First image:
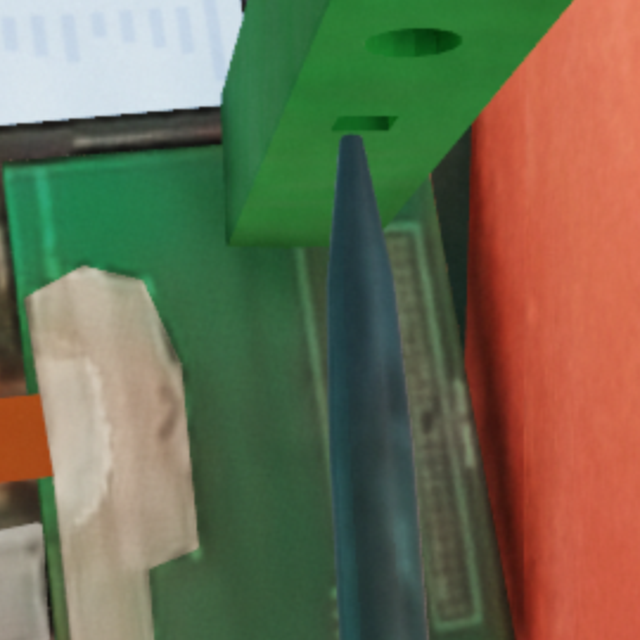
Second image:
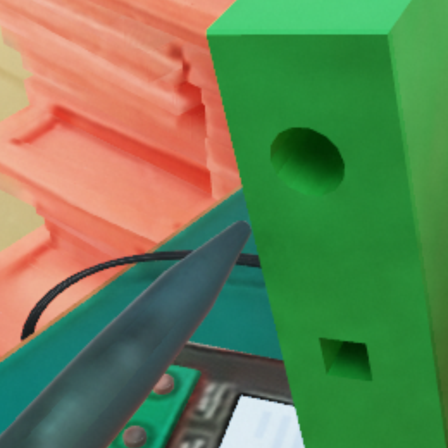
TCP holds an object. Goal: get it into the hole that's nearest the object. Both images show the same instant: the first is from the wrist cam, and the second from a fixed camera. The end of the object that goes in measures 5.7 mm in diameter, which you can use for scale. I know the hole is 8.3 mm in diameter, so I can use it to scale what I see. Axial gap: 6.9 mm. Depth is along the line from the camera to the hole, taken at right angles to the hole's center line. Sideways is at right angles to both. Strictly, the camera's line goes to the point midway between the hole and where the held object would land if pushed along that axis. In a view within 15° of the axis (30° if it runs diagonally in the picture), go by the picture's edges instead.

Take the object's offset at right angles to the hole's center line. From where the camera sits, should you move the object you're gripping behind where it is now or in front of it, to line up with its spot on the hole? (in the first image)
In front
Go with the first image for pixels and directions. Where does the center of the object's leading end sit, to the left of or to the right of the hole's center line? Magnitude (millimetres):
5 mm left
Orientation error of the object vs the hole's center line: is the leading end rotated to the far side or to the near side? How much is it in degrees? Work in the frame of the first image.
6° to the far side
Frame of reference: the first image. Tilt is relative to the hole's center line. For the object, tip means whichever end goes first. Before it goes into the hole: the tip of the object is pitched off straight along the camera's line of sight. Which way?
Away from the lens
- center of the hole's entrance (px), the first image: x=412, y=43
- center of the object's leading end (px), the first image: x=350, y=135
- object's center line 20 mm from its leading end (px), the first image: x=366, y=373
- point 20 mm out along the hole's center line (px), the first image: x=425, y=283
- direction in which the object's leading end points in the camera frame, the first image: [-0.08, -0.94, 0.33]
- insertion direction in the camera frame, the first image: [-0.05, -0.97, 0.23]
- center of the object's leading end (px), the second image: x=244, y=226
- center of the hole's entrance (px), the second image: x=306, y=162
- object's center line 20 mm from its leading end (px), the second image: x=145, y=339
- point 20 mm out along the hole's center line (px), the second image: x=225, y=281
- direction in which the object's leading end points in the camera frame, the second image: [0.40, -0.44, 0.81]
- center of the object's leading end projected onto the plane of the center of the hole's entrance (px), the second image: x=270, y=189
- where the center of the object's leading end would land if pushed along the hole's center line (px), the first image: x=347, y=56
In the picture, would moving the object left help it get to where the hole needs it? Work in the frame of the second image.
No
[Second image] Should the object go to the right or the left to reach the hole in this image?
The right
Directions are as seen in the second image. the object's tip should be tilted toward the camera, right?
yes
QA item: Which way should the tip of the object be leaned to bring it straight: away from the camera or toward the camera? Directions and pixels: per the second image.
The tip should be leaned 5° toward the camera.
